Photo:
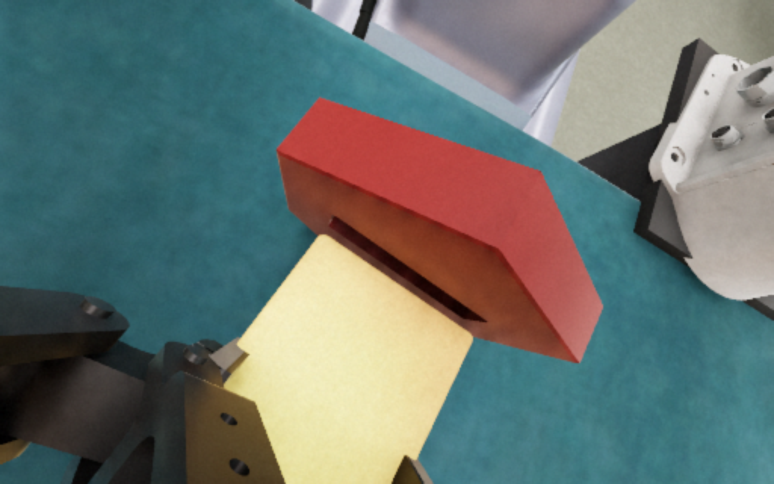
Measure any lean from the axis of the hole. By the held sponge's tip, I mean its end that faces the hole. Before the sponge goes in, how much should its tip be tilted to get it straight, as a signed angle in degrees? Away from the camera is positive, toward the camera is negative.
-7°
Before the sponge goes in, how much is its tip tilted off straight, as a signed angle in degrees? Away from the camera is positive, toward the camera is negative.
+7°
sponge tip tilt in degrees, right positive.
-2
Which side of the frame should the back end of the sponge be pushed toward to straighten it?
Left
